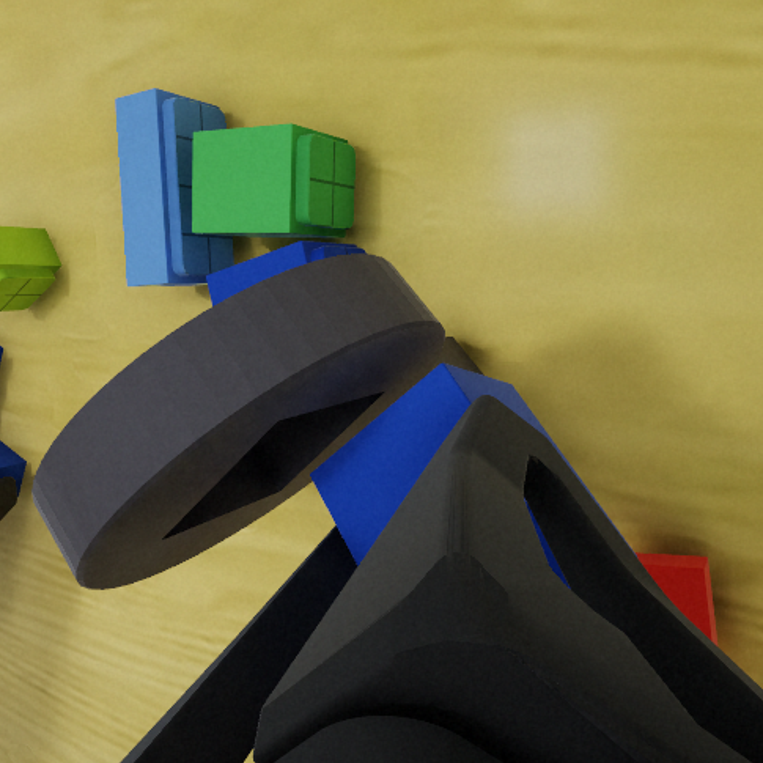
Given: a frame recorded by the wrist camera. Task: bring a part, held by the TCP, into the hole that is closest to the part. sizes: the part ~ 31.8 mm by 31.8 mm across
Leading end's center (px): (416, 426)
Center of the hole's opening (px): (279, 461)
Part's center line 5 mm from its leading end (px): (429, 448)
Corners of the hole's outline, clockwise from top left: (277, 420), (386, 391), (280, 491), (160, 540)
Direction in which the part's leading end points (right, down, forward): [-0.47, -0.75, 0.46]
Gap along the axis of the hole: 11.1 mm
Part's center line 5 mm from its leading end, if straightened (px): (432, 448)
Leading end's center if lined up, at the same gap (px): (311, 509)
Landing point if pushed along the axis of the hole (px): (380, 380)
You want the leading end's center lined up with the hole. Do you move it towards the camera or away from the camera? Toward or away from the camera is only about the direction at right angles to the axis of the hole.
Away
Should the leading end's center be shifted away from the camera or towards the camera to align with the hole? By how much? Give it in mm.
5.0 mm away
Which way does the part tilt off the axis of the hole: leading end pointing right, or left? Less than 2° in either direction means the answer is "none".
Right
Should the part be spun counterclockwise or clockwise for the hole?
Counterclockwise
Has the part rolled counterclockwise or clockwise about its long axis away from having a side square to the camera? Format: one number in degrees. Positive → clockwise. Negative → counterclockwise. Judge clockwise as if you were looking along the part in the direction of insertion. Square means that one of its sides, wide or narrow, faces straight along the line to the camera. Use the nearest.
-21.0
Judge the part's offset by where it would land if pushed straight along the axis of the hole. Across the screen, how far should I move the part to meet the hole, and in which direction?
24.9 mm to the left
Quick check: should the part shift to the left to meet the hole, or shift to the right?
It should shift to the left.
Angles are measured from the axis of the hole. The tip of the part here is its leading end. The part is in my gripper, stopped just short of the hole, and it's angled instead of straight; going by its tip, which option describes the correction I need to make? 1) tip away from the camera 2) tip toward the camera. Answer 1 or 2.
2
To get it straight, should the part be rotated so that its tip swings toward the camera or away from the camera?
Toward the camera
